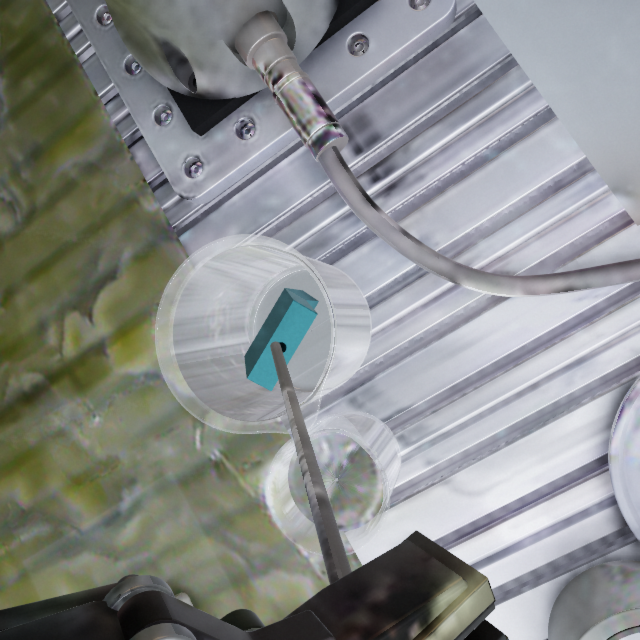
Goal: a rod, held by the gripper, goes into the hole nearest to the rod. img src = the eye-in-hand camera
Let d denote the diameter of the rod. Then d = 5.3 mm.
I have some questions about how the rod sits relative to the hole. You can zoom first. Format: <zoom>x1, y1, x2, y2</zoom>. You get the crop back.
<zoom>210, 290, 310, 390</zoom>
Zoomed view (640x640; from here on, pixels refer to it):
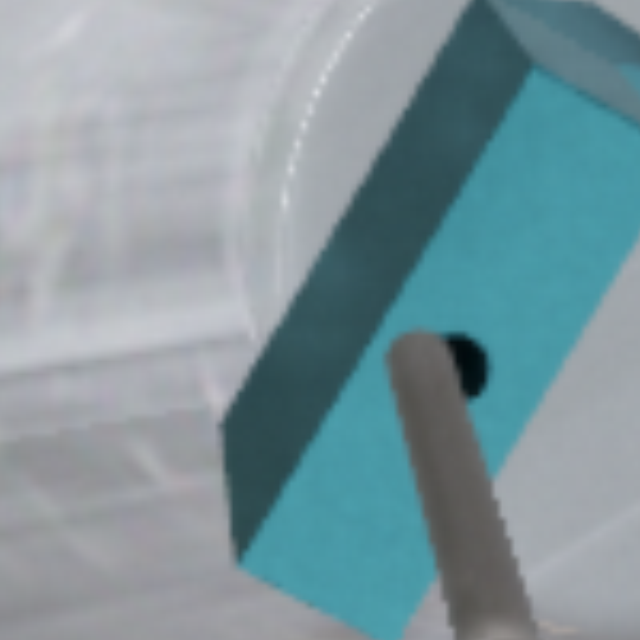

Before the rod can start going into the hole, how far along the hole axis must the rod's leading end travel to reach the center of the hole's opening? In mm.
Hard to tell from nearly end-on: about 0 to 22 mm. A side view would help.

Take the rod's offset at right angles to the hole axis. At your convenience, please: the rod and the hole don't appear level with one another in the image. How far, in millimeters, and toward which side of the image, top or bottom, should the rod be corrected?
Toward the bottom, 5 mm

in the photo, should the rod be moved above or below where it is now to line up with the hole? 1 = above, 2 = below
2

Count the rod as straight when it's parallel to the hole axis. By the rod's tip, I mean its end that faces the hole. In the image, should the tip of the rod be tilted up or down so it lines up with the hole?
down

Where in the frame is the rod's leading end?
[416, 353]

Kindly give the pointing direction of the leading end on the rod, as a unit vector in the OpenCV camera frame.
[-0.16, -0.24, 0.96]

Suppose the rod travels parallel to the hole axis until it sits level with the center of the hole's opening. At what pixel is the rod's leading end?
[404, 319]

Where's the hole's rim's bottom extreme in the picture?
[454, 405]

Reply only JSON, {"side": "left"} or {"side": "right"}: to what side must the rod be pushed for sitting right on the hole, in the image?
{"side": "right"}

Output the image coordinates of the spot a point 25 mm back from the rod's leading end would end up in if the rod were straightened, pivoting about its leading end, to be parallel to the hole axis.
[443, 431]

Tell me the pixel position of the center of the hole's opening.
[453, 369]

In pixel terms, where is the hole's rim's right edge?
[490, 368]

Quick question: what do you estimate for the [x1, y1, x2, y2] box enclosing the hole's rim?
[417, 334, 489, 405]
